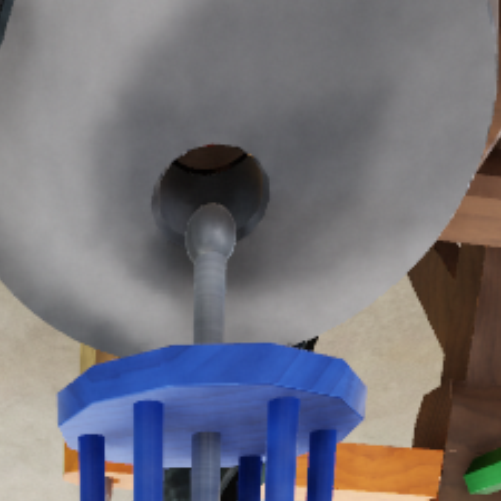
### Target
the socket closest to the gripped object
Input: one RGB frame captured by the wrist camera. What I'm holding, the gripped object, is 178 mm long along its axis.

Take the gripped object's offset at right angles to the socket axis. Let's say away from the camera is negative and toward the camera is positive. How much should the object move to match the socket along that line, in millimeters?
-1.9 mm

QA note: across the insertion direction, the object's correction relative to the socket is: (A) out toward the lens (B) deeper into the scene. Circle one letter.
B

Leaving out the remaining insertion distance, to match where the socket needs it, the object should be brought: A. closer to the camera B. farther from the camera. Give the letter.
B

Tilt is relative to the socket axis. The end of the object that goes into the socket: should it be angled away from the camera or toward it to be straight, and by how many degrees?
Away from the camera, 15°
